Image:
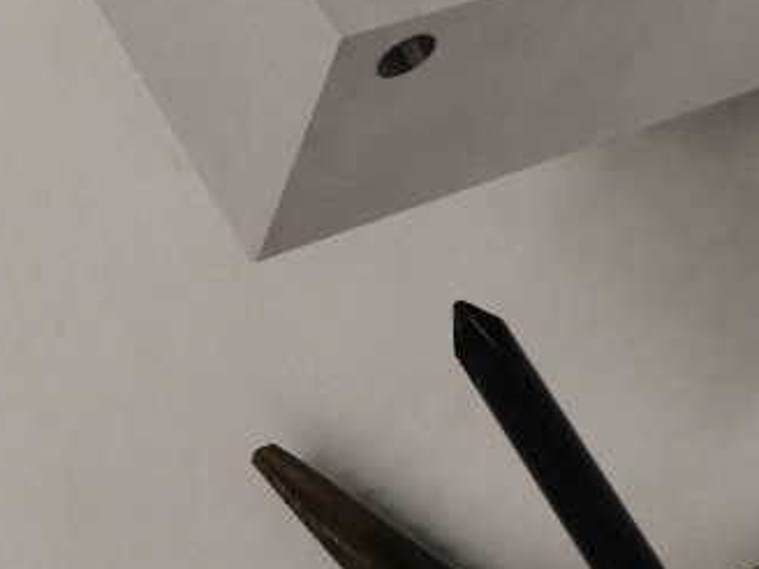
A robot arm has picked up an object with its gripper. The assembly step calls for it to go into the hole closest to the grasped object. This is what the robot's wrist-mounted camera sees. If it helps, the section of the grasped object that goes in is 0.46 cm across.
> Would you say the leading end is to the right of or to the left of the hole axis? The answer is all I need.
left
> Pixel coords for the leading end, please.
(457,303)
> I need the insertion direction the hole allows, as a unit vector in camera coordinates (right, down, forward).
[-0.53, -0.82, 0.22]
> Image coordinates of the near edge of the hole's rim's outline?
(398,43)
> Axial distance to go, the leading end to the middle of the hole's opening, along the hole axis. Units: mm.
20 mm
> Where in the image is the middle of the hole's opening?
(406,56)
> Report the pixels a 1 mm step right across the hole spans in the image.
12.7
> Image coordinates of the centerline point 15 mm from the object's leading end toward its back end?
(549,447)
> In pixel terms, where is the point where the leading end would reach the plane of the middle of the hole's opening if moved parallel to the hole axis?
(331,99)
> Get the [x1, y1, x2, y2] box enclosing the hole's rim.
[376, 34, 436, 78]
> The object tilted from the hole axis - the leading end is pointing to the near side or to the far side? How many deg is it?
15° to the far side
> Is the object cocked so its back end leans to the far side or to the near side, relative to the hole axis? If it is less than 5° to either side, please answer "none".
near side
